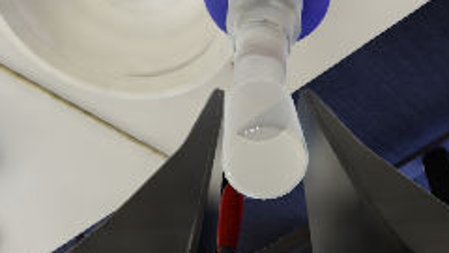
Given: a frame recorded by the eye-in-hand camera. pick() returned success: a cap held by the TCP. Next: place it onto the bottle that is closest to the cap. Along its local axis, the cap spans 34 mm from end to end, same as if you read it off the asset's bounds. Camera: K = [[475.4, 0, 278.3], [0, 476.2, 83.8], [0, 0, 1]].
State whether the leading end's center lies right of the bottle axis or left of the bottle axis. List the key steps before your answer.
Leading end at [259, 111], bottle at [258, 78]
Gap along the axis ≈ 6.2 mm
Pushed straight on, it lands at [260, 98]
Its miss has a component of 2.9 px right
Scale that way ≈ 3.14 px/mm
Offset = 2.9 / 3.14 = 0.9 mm
=> right
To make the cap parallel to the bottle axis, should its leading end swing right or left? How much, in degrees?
4 degrees right
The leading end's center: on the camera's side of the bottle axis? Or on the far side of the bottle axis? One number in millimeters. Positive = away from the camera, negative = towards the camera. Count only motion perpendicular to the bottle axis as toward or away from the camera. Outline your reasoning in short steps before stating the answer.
Leading end at [259, 111], bottle at [258, 78]
Gap along the axis ≈ 6.2 mm
Pushed straight on, it lands at [260, 98]
Its miss has a component of 20.1 px away from the camera
Scale that way ≈ 2.37 px/mm
Offset = 20.1 / 2.37 = 8.5 mm
=> 8.5
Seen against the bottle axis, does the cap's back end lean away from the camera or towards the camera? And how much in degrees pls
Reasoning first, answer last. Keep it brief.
If it were straight, the cap would be seen about 44° from end-on
It's seen about 22° from end-on
Its back end leans 44 - 22 = 22° towards the camera, so its leading end points away from the camera
=> 22 degrees towards
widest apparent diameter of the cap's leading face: 71 px
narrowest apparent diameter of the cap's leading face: 65 px
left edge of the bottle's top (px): [231, 75]
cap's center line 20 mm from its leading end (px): [262, 138]
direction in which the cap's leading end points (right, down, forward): [-0.08, -0.32, 0.94]
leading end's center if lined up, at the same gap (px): [257, 91]
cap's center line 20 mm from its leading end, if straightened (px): [255, 160]
